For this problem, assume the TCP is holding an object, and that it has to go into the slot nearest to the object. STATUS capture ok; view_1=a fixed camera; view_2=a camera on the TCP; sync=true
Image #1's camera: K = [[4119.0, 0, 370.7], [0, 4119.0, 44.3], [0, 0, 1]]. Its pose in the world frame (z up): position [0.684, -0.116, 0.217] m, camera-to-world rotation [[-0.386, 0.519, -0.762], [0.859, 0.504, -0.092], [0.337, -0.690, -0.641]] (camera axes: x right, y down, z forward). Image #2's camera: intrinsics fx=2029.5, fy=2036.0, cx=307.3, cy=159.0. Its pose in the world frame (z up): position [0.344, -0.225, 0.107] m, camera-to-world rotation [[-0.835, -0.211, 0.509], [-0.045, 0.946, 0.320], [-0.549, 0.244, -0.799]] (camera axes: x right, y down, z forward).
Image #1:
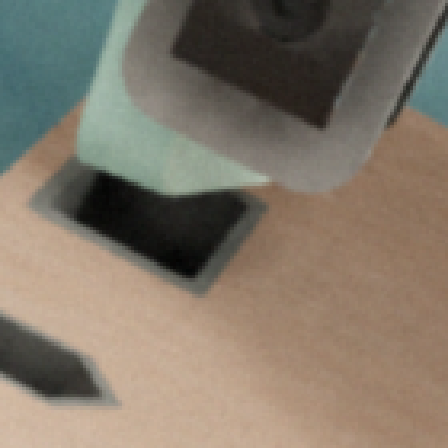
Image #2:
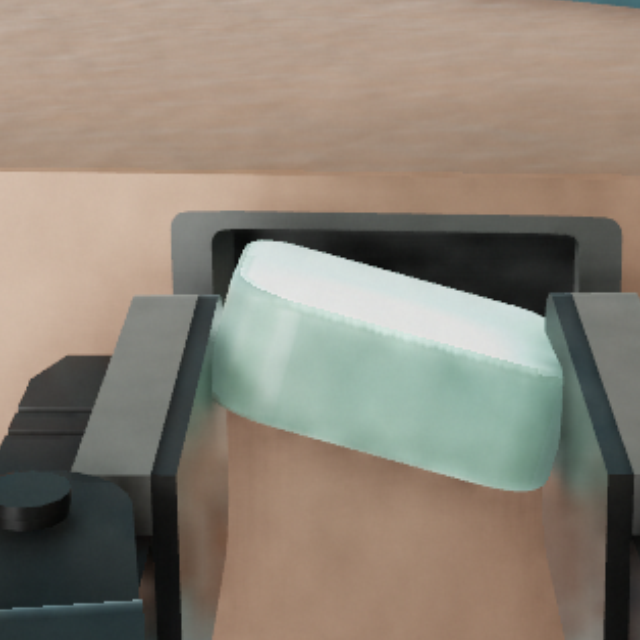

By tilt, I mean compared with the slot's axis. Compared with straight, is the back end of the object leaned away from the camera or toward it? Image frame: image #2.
Toward the camera
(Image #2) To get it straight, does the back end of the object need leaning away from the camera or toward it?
Away from the camera
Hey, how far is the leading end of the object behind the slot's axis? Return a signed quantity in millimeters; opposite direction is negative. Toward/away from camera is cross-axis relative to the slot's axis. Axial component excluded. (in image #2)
0.6
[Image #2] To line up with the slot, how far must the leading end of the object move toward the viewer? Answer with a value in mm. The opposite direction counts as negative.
0.6
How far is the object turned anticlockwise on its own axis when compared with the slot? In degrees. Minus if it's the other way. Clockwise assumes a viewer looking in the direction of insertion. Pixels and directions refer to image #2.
-15.6
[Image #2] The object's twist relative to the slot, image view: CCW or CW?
CW
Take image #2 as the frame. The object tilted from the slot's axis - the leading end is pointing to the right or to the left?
left
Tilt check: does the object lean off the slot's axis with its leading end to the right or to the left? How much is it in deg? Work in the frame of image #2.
left, 2.2°
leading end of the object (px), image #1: (176, 170)
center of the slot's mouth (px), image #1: (152, 205)
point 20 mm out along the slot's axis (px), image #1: (251, 6)
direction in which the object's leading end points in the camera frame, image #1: [-0.30, 0.95, 0.14]
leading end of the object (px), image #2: (390, 331)
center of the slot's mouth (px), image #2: (394, 309)
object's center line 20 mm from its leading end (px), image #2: (392, 384)
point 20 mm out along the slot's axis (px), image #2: (378, 400)
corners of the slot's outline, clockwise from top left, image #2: (210, 228), (580, 233), (576, 390), (215, 381)
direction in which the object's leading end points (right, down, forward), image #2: [0.03, -0.11, 0.99]
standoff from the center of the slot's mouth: 3.8 mm
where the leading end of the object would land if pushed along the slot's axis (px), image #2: (393, 315)
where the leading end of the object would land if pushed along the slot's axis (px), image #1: (158, 208)
